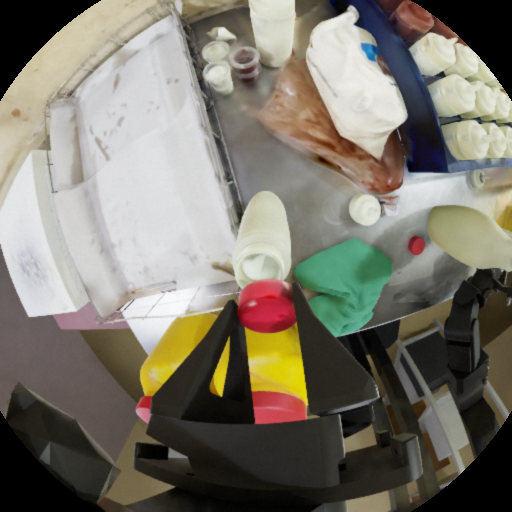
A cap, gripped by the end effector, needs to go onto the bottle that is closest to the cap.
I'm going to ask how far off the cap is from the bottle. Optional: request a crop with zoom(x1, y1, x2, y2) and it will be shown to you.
zoom(190, 210, 350, 370)
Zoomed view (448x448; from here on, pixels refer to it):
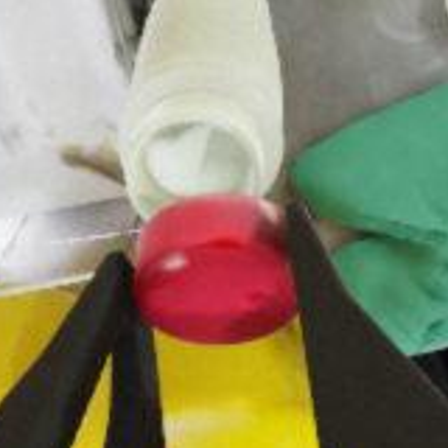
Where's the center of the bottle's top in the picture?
(192, 179)
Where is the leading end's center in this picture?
(220, 253)
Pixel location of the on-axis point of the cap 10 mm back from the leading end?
(221, 287)
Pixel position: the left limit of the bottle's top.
(122, 170)
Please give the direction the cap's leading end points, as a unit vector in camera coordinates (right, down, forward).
[0.02, -0.59, 0.81]
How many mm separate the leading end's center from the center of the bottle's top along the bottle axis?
9.2 mm
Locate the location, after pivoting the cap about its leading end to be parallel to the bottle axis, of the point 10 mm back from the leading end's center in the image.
(218, 278)
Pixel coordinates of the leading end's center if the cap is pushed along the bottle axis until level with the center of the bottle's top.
(221, 233)
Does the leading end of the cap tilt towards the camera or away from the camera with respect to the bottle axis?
towards
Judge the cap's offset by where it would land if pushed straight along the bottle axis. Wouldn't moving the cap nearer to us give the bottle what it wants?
Yes
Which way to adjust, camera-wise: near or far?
Near.
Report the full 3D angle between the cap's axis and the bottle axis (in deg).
17°
